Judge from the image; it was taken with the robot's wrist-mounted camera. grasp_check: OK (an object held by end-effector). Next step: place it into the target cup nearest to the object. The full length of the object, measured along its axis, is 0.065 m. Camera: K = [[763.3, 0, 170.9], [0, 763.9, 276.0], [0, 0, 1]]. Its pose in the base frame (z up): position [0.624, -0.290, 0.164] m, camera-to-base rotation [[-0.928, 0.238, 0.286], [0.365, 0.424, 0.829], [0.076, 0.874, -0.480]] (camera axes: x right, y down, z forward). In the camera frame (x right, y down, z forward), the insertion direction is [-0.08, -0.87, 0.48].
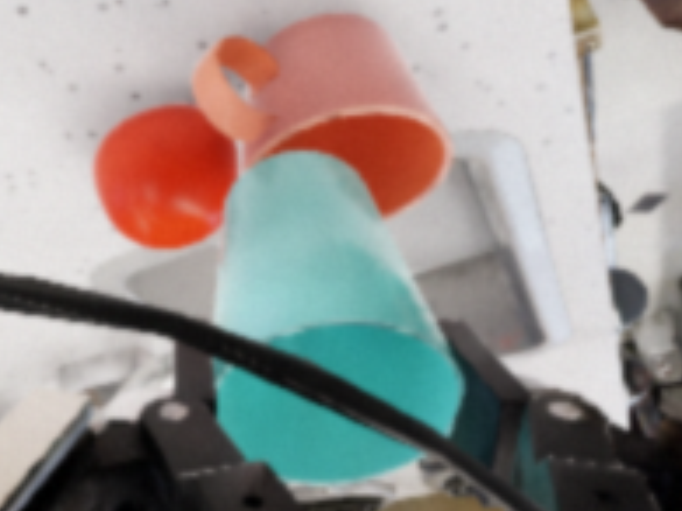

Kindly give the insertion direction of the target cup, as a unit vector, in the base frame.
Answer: [0.00, 0.00, -1.00]

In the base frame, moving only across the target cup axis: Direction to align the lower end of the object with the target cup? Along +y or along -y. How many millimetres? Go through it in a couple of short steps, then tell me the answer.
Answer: Move right ≈ 14.4 mm, along [-1.00, 0.09, 0.00]
Move farther from the camera ≈ 14.5 mm, along [0.09, 1.00, 0.00]
y: 14.4 × 0.09 + 14.5 × 1.0 = 15.8 mm
Final answer: +y, 15.8 mm

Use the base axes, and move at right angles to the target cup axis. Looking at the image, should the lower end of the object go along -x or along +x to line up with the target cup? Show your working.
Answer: Move right ≈ 14.4 mm, along [-1.00, 0.09, 0.00]
Move farther from the camera ≈ 14.5 mm, along [0.09, 1.00, 0.00]
x: 14.4 × -1.0 + 14.5 × 0.09 = -13.1 mm
Final answer: -x

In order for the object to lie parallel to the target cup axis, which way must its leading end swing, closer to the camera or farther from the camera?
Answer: closer

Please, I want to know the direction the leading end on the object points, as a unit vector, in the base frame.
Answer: [0.05, 0.35, -0.93]

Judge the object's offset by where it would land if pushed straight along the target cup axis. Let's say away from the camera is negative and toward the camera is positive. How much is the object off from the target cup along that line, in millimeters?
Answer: +14.5 mm

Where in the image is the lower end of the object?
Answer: (295, 210)

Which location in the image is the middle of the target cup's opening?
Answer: (345, 179)

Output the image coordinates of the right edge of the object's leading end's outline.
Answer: (368, 194)

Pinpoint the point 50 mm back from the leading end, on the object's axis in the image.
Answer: (321, 354)

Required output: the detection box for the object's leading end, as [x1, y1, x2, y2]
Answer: [223, 148, 369, 265]

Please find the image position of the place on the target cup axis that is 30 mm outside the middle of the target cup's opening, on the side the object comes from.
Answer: (366, 273)

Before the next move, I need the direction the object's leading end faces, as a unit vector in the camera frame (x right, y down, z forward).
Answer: [0.02, -0.65, 0.76]

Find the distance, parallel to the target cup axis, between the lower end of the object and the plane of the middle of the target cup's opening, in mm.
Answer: 15.7 mm

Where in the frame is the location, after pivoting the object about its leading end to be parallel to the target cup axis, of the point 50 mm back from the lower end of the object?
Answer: (329, 396)

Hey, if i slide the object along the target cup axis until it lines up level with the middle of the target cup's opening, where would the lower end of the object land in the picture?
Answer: (286, 161)
